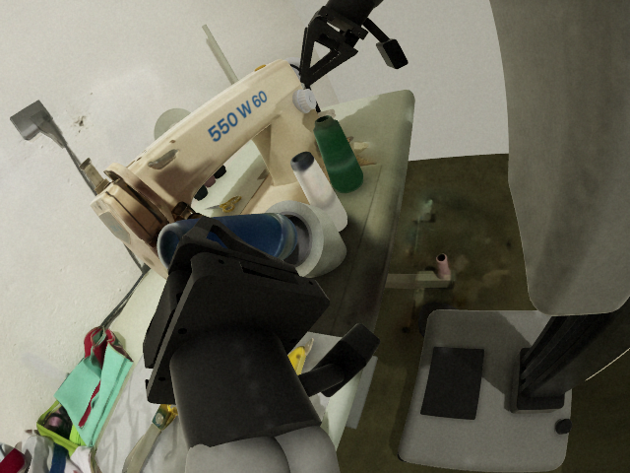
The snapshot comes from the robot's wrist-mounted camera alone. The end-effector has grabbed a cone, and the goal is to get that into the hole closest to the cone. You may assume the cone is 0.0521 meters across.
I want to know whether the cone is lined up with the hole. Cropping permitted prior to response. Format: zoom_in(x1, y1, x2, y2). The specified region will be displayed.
zoom_in(120, 80, 370, 330)
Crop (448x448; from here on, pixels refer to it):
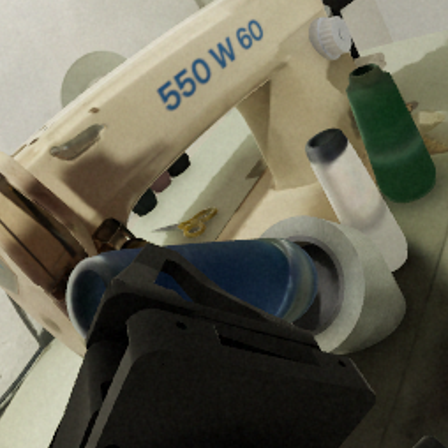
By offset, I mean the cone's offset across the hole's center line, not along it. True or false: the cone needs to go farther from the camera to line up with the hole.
False
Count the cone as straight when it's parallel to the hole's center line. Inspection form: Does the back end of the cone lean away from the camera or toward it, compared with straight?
The back end leans 3° toward the camera.
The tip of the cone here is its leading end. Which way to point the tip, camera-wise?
Toward the camera.
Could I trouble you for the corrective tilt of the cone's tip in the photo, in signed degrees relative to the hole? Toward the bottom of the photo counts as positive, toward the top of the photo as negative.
+4°
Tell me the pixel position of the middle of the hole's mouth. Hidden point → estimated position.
[297, 287]
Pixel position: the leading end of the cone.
[284, 280]
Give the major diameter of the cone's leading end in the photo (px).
75
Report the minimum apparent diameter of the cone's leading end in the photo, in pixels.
65
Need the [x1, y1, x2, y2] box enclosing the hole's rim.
[260, 240, 339, 333]
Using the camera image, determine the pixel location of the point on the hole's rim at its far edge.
[260, 285]
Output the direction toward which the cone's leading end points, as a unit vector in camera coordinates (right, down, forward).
[0.37, -0.05, 0.93]
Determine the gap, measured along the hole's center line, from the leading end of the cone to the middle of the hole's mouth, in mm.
4.8
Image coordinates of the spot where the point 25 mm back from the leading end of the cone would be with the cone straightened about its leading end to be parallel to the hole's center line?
[260, 279]
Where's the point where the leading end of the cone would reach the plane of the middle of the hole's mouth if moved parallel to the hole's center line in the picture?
[288, 280]
